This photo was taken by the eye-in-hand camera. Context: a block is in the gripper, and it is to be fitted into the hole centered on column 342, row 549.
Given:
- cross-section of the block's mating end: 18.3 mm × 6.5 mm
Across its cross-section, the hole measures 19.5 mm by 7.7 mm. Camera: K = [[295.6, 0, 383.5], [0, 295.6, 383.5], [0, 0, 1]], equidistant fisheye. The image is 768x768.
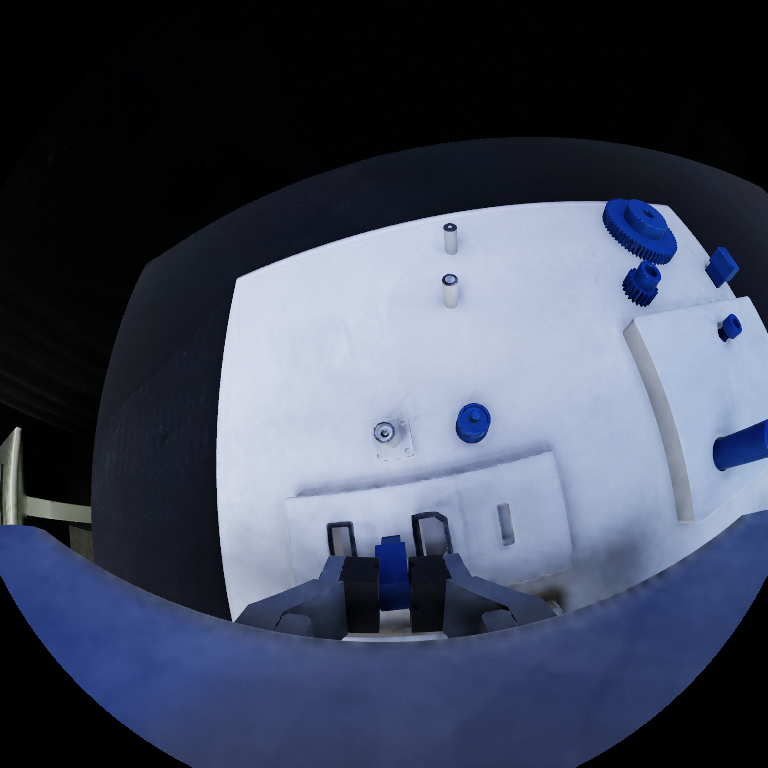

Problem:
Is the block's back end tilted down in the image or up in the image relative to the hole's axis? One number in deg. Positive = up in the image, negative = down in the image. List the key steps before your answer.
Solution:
Leading end at [394, 558]
20 mm back along its center line: [394, 585]
If it were straight, that would be at [381, 571]
The difference has a component of 14.6 px down in the image
At about 3.06 px/mm, that's 14.6 / 3.06 = 4.8 mm
Its back end leans asin(4.8 / 20) = 14° that way, so its leading end points up in the image
So: -14
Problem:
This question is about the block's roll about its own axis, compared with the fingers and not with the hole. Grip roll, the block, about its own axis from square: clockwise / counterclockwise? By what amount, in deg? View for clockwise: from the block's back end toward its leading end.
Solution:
Counterclockwise, 7 degrees
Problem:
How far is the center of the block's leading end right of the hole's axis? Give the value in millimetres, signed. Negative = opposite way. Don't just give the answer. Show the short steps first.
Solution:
Leading end at [394, 558], hole at [342, 549]
Gap along the axis ≈ 10.8 mm
Pushed straight in, it lands at [399, 552]
Its miss has a component of 57.1 px right
Scale that way ≈ 2.43 px/mm
Offset = 57.1 / 2.43 = 23.5 mm
So: +23.5
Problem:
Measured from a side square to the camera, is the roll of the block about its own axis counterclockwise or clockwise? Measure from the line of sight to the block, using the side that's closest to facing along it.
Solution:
Counterclockwise
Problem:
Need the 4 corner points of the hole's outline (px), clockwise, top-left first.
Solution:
[330, 527], [348, 526], [354, 571], [337, 571]
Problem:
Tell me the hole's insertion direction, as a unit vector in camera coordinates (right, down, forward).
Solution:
[0.22, 0.36, 0.91]
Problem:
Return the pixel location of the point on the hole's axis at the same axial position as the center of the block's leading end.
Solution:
[332, 554]
